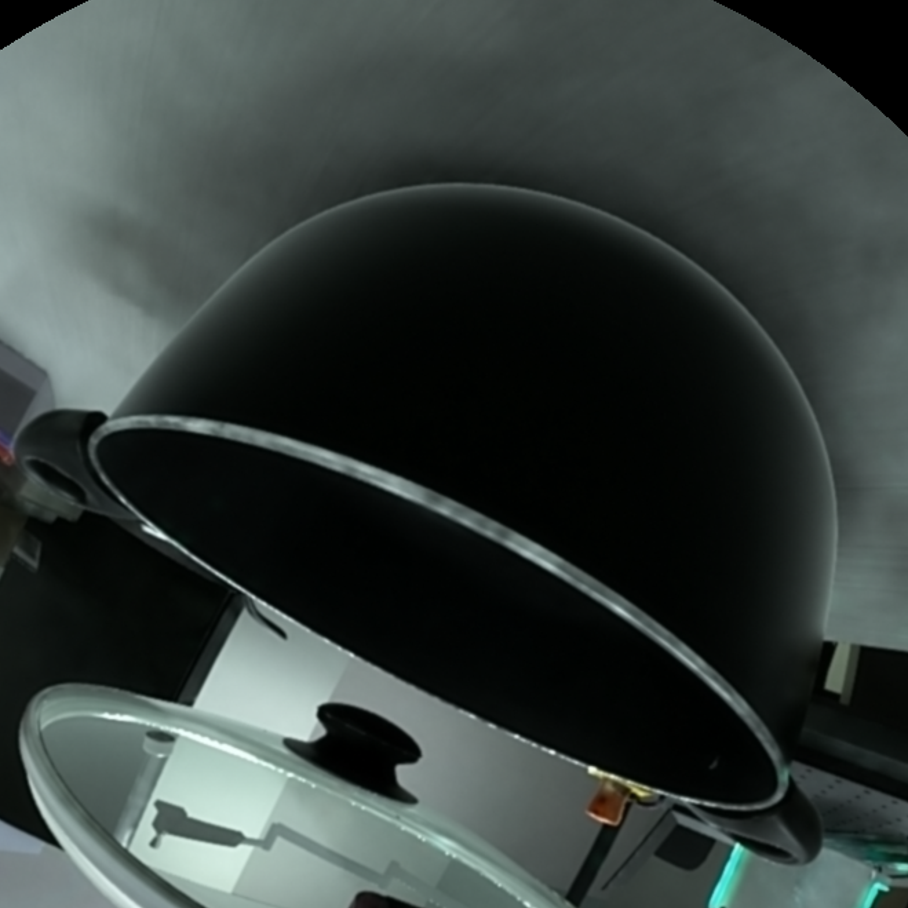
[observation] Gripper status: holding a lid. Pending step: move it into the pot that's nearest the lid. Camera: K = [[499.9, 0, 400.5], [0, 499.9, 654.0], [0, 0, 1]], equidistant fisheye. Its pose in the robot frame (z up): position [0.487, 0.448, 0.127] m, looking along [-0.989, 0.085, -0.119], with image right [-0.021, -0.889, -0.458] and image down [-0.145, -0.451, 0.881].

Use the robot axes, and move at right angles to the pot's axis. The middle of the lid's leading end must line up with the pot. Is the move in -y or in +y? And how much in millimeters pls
5.1 mm -y

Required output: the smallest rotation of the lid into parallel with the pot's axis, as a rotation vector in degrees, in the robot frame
[-2, 0, 0]

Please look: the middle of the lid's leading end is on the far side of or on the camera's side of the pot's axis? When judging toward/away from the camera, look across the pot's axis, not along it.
Far side

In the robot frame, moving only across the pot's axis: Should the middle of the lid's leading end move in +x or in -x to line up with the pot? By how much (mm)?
Can't tell exactly from this view: somewhere between 21.0 mm +x and 36.0 mm +x. I'd look again from closer, or from another side.

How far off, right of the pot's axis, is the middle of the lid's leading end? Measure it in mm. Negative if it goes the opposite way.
-3.0

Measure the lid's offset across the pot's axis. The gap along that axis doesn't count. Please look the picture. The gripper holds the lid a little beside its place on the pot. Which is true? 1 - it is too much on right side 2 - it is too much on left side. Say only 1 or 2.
2

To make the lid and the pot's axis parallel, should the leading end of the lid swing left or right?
Right

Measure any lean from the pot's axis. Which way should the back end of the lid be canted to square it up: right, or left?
It should be canted left.

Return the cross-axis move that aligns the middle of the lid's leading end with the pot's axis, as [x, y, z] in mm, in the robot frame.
[32.6, -5.1, 0.0]
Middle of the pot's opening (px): (415,658)
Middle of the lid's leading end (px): (377,714)
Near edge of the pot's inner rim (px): (487,538)
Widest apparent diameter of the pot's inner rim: 763 px
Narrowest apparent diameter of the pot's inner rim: 165 px
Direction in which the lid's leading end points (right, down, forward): [0.42, -0.90, 0.13]
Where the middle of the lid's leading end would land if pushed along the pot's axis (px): (403,663)
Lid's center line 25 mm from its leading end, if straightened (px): (349,768)
